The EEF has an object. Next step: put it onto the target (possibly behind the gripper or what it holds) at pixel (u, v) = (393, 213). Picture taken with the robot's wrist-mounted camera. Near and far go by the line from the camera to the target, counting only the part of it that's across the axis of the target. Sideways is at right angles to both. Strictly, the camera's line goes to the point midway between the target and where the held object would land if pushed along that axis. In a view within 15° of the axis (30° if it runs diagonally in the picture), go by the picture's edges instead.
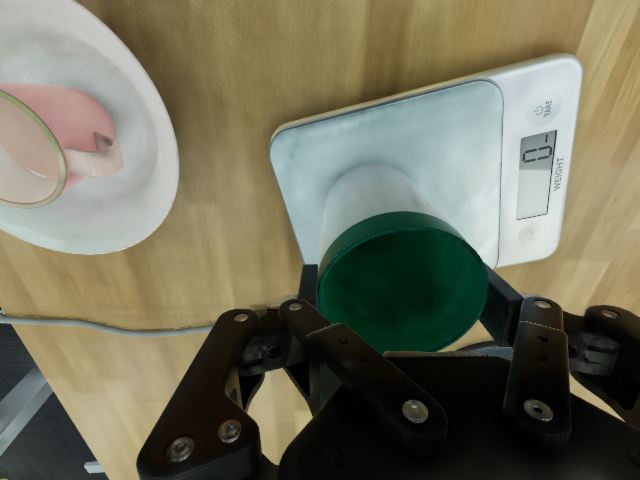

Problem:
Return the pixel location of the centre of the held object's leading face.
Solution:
(370, 208)
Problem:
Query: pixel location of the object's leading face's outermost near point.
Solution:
(355, 167)
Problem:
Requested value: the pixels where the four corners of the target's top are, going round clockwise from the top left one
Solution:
(260, 135), (506, 71), (499, 276), (318, 309)
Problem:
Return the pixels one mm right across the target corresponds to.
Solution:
1.4
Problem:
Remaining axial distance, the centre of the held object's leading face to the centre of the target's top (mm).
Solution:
4.1 mm
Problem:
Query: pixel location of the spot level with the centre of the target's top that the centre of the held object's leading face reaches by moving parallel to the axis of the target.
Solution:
(370, 206)
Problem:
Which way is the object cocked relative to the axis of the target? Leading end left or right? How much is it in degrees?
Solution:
1 degree left
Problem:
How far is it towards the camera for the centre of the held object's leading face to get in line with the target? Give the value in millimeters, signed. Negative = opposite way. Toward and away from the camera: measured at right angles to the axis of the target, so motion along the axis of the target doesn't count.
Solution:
-12.0
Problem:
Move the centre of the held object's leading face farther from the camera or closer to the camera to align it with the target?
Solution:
farther
